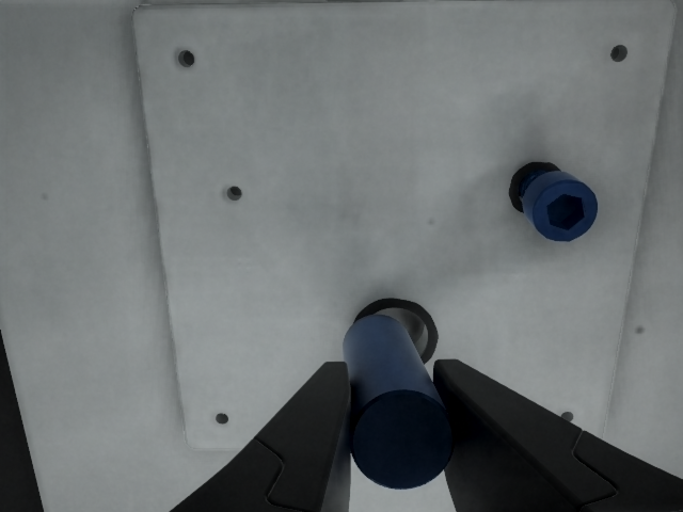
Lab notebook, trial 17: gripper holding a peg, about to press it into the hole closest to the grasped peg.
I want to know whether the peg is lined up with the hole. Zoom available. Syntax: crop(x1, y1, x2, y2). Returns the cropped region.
crop(160, 182, 490, 512)
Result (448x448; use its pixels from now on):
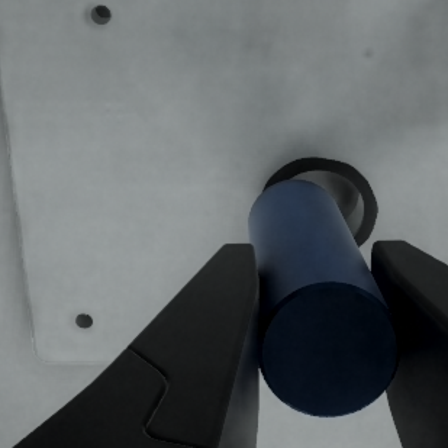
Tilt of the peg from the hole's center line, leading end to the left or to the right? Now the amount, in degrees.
3 degrees left
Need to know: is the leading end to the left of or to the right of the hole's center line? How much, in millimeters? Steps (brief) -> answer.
Leading end at (294, 224), hole at (317, 212)
Gap along the axis ≈ 8.7 mm
Pushed straight in, it lands at (292, 200)
Its miss has a component of 23.5 px to the left
Scale that way ≈ 5.5 px/mm
Offset = 23.5 / 5.5 = 4.3 mm
=> 4.3 mm left
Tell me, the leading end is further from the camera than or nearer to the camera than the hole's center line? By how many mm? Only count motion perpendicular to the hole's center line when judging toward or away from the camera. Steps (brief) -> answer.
Leading end at (294, 224), hole at (317, 212)
Gap along the axis ≈ 8.7 mm
Pushed straight in, it lands at (292, 200)
Its miss has a component of 15.1 px nearer to the camera
Scale that way ≈ 4.87 px/mm
Offset = 15.1 / 4.87 = 3.1 mm
=> 3.1 mm nearer
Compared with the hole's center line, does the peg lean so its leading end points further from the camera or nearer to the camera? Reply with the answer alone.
Further
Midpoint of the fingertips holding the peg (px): (302, 280)
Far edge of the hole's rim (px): (322, 253)
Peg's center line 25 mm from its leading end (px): (308, 273)
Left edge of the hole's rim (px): (270, 217)
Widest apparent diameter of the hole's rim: 94 px
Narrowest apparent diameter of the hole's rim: 82 px
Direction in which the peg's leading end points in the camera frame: [-0.02, -0.13, 0.99]
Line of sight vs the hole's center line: 29 degrees
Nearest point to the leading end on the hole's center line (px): (321, 237)
